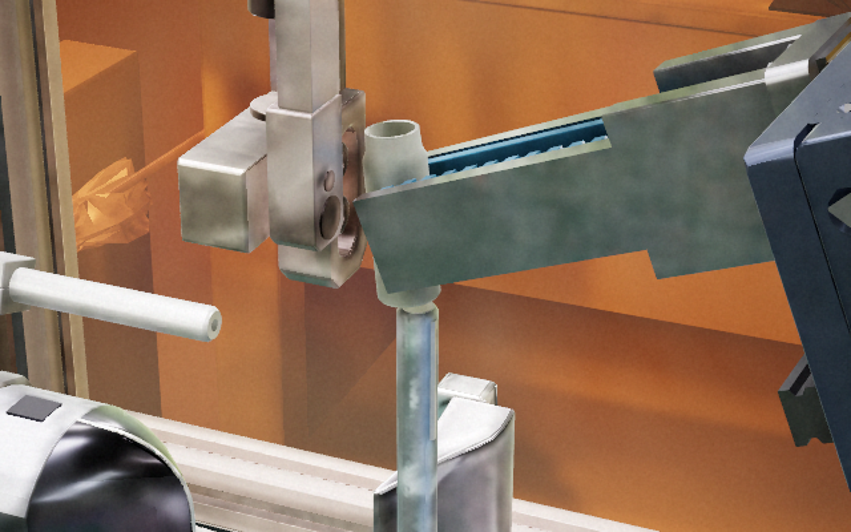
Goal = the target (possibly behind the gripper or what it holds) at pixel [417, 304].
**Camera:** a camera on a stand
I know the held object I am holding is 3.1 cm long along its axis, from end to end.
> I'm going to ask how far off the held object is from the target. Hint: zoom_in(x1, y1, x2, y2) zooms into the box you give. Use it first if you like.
zoom_in(300, 150, 530, 380)
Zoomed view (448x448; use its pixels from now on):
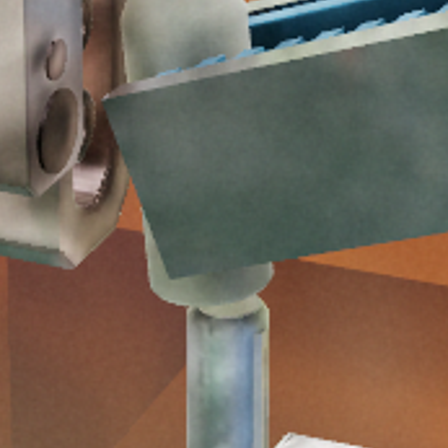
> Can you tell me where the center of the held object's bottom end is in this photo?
[212, 282]
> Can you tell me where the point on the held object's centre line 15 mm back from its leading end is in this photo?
[195, 126]
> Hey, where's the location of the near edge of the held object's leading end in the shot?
[211, 308]
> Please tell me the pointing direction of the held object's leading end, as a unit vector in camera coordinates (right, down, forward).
[0.09, 0.92, 0.39]
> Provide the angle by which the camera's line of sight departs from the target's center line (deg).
63
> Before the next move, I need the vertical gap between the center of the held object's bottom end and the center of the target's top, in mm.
3.1
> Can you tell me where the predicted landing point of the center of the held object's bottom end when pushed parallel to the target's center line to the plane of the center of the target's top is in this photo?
[212, 313]
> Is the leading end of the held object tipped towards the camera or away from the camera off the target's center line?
Towards
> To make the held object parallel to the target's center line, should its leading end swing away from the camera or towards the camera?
Away
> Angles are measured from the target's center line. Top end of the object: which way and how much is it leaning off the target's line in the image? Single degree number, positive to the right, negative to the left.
-6°
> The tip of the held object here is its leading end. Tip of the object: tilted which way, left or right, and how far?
6° to the right
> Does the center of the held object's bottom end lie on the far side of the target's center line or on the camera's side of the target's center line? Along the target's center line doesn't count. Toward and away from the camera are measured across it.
Camera's side
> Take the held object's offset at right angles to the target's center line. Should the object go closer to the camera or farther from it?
Farther
